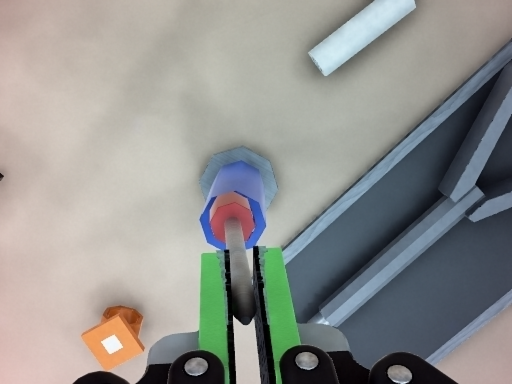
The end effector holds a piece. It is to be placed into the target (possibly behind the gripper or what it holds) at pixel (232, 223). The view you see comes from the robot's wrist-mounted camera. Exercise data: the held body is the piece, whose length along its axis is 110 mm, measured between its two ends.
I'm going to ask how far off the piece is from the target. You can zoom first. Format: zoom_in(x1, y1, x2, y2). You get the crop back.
zoom_in(140, 120, 300, 280)
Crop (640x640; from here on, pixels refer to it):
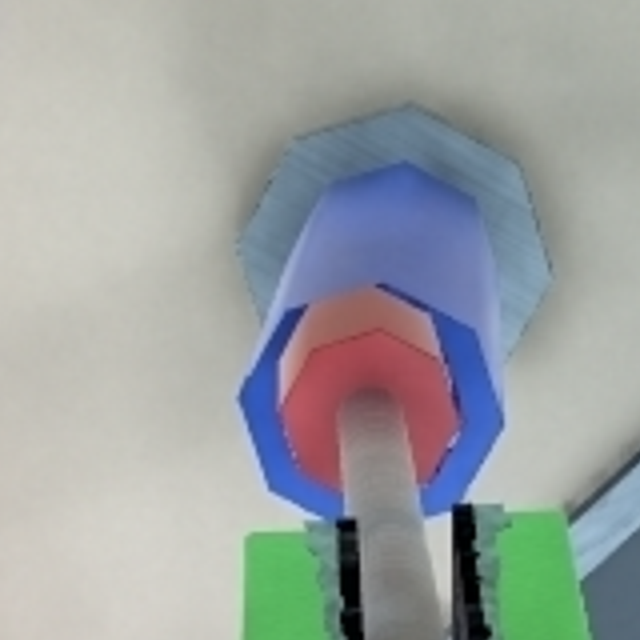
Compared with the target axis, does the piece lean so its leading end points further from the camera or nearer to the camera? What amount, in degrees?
Further, 1.8°
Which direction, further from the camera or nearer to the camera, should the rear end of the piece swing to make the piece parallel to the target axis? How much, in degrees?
Further, 1.8°
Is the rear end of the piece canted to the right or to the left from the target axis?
Right
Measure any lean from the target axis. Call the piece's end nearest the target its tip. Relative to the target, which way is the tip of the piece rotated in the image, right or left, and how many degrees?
Left, 4.7 degrees
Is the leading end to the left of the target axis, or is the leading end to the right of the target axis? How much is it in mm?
Left, 1.8 mm
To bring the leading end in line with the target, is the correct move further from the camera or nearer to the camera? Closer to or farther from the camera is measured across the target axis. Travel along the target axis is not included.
Further
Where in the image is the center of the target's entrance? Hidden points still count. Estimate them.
(371, 412)
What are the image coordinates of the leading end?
(363, 366)
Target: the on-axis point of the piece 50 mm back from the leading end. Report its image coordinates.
(382, 506)
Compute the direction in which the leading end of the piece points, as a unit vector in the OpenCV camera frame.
[-0.08, -0.22, 0.97]
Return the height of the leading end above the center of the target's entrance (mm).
10.0 mm
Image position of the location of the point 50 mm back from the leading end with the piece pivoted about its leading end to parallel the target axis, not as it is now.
(336, 516)
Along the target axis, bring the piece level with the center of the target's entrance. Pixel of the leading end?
(367, 343)
